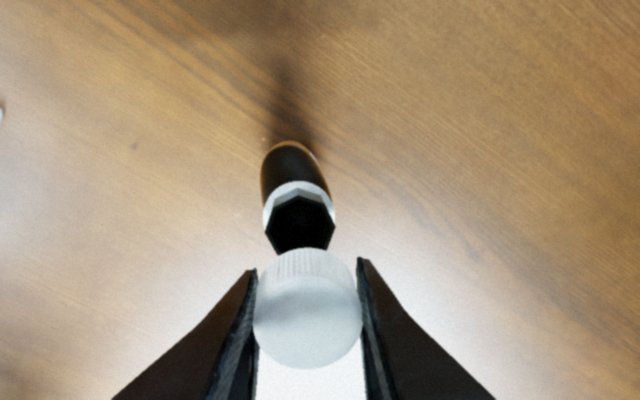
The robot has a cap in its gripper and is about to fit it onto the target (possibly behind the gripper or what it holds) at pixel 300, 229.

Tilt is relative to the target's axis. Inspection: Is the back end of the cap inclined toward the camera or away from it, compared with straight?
The back end is inclined 2° away from the camera.
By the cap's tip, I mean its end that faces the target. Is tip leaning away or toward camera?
toward
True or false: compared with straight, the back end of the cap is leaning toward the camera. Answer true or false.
false
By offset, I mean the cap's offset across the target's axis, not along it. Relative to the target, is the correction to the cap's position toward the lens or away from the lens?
Toward the lens
